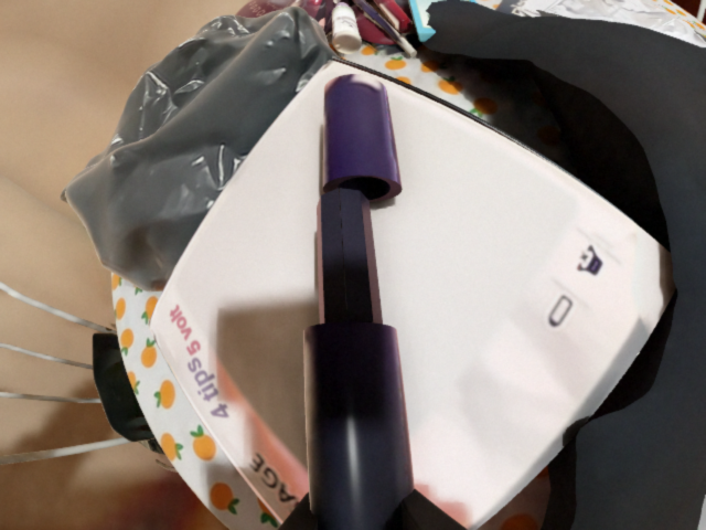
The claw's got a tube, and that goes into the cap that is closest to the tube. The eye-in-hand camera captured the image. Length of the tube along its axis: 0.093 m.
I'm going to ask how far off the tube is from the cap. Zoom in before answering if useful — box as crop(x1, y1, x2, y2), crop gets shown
crop(210, 140, 460, 390)
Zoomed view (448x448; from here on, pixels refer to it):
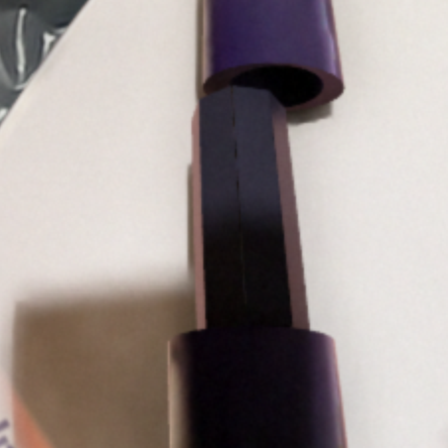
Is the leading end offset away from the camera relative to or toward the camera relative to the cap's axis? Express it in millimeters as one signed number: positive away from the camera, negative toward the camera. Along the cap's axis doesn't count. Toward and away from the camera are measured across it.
+0.3
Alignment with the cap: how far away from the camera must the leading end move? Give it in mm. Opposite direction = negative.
-0.3
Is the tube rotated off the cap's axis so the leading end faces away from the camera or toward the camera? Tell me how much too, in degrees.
12° away
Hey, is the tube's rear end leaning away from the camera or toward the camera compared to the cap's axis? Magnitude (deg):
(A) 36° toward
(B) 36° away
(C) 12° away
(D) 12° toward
D
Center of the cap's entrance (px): [274, 88]
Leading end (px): [238, 114]
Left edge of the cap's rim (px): [225, 90]
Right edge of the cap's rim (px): [323, 86]
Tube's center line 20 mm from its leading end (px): [246, 241]
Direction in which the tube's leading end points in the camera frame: [-0.07, -0.90, 0.43]
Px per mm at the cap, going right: 6.8
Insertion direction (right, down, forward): [-0.05, -0.97, 0.23]
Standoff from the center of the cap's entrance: 3.9 mm
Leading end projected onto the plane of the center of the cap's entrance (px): [237, 91]
